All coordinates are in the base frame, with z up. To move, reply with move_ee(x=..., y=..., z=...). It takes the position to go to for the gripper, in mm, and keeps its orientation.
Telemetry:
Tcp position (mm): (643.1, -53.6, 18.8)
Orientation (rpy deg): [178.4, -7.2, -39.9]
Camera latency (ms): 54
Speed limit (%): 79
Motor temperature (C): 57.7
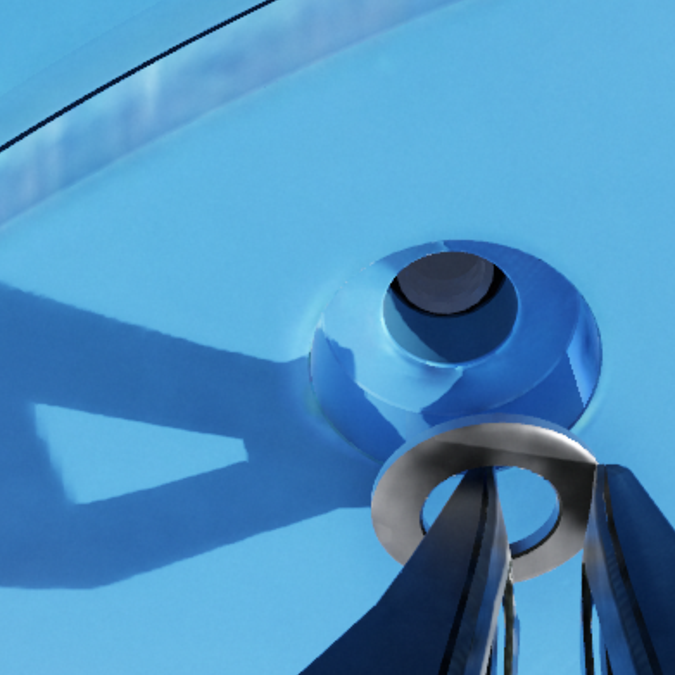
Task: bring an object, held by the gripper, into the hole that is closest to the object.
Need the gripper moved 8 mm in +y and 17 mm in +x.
move_ee(x=660.1, y=-45.6, z=18.8)
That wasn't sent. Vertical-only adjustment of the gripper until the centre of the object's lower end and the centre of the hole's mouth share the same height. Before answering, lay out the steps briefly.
Now at (643.1, -53.6, 18.8)
Move by (0.0, 0.0, -16.1)
x: 643.1 + 0.0 = 643.1
y: -53.6 + 0.0 = -53.6
z: 18.8 - 16.1 = 2.7
So: move_ee(x=643.1, y=-53.6, z=2.7)
